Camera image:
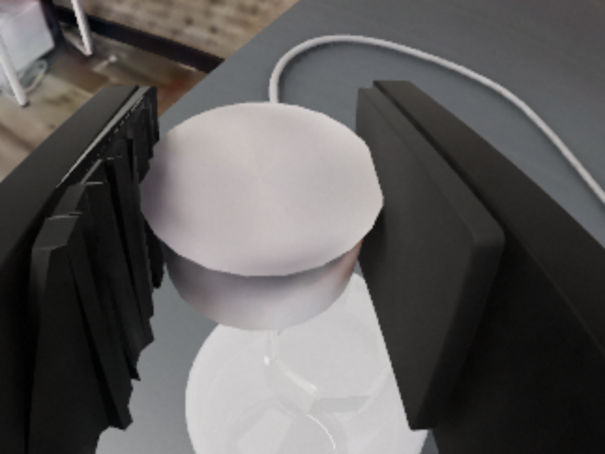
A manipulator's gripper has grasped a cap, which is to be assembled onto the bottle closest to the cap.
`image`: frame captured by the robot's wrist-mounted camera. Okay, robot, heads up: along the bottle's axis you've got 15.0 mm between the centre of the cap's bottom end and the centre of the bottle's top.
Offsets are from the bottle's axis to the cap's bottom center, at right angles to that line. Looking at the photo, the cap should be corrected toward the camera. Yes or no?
Yes
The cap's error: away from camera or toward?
Away from the camera.
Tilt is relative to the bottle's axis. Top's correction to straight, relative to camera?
5.8° toward the camera.
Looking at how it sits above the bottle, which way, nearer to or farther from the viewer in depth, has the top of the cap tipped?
Away from the viewer
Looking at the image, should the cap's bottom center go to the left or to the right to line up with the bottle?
right
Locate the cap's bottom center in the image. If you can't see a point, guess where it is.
(260, 246)
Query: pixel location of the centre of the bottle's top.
(337, 332)
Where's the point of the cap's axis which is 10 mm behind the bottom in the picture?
(260, 205)
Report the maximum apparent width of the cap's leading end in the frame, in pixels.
190
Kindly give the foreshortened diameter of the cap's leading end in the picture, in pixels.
151
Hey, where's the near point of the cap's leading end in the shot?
(240, 330)
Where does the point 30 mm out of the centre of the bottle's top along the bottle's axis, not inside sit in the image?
(368, 245)
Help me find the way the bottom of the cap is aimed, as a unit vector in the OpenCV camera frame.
[0.04, 0.68, 0.73]
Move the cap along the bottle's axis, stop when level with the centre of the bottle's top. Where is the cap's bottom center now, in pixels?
(260, 288)
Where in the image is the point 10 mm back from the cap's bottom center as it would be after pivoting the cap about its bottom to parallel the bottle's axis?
(260, 210)
